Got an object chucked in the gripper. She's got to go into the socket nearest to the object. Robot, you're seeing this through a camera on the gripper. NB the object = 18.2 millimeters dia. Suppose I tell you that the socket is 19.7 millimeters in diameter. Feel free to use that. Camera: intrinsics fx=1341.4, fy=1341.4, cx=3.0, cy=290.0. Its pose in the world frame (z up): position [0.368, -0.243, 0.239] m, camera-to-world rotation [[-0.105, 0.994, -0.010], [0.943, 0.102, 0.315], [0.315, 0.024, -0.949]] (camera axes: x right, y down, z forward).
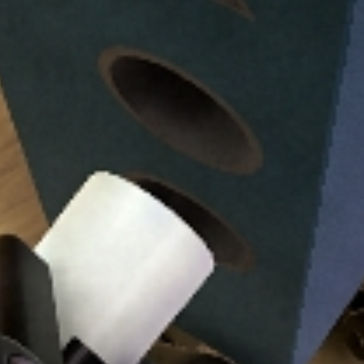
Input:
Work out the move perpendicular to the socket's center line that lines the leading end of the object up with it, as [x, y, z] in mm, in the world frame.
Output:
[-3.1, -5.2, 2.4]
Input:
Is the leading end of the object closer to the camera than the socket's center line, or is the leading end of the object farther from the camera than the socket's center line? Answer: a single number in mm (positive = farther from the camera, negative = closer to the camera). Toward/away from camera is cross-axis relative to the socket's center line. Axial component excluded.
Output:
+4.2
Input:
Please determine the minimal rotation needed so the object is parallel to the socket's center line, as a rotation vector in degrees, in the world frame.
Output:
[-2, -3, 2]
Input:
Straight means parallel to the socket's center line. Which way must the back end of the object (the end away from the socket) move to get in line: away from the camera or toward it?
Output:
Toward it
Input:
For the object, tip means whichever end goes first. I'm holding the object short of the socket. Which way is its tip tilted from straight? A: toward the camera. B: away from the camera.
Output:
A
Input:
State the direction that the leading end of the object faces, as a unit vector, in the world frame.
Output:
[-0.83, 0.55, 0.05]
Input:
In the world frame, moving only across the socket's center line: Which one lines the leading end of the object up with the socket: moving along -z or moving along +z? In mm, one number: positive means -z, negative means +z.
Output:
-2.4
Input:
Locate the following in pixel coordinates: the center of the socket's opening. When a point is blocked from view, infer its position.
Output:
(179, 112)
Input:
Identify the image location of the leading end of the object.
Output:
(154, 219)
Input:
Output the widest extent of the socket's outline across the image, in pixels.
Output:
168 px
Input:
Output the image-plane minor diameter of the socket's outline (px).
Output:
60 px
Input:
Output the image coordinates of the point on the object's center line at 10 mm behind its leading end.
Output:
(102, 284)
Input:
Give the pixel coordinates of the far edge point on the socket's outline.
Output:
(163, 135)
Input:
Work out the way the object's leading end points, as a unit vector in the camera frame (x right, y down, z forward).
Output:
[0.62, -0.77, 0.13]
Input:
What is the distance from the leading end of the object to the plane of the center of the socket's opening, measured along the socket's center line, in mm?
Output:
11.2 mm
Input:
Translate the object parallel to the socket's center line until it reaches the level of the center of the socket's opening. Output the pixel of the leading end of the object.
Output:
(206, 146)
